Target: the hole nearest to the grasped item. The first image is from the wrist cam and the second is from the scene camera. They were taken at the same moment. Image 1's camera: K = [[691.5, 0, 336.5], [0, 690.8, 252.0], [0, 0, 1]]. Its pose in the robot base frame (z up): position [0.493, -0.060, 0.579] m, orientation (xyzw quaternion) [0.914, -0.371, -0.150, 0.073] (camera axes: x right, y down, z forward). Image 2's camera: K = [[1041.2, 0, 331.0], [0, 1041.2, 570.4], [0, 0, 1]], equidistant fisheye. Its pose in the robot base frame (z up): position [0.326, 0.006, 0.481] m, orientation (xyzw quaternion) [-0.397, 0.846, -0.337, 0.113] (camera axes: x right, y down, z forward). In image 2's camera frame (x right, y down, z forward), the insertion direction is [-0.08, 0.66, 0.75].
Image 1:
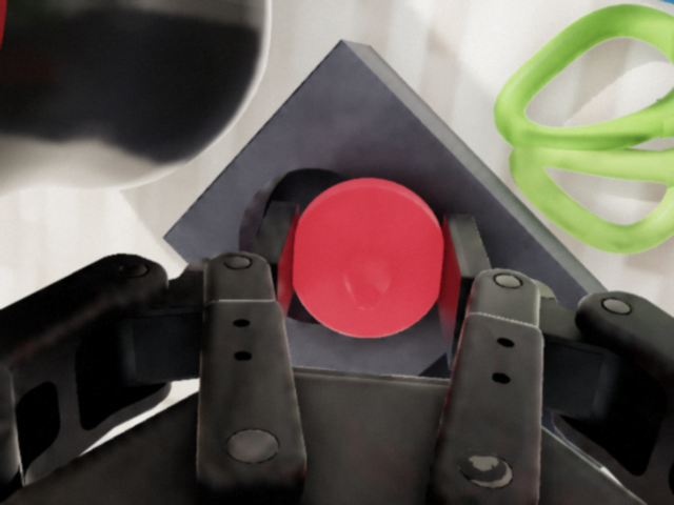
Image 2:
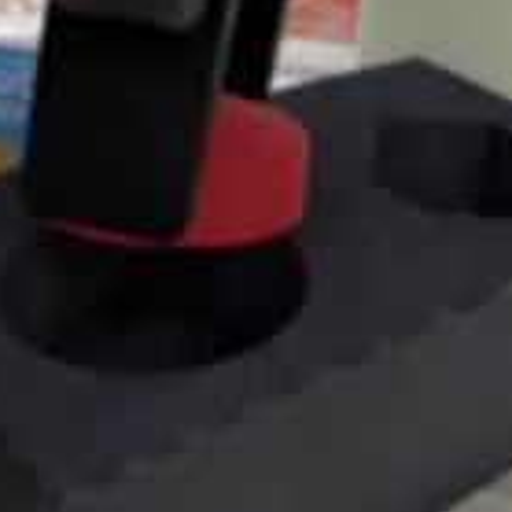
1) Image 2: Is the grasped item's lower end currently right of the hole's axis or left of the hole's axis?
Right

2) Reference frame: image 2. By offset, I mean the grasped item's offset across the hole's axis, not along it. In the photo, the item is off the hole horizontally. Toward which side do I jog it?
The left side

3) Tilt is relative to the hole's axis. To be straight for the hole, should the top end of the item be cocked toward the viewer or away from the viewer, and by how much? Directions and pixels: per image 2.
Toward the viewer, 9°

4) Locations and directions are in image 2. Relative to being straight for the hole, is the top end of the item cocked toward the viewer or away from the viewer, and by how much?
Away from the viewer, 9°

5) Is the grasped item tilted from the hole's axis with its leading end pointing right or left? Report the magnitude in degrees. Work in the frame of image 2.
4° left

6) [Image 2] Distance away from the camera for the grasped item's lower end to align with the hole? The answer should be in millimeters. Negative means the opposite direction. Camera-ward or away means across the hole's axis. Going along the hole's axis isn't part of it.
-15.0
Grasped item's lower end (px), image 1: (367, 252)
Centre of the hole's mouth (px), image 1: (314, 248)
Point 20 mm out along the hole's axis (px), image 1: (294, 268)
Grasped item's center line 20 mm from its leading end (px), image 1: (367, 277)
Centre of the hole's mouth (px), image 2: (151, 276)
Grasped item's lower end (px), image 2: (168, 199)
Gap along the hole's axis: 3.9 mm
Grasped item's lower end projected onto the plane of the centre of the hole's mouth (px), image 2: (168, 222)
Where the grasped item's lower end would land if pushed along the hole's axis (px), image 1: (370, 249)
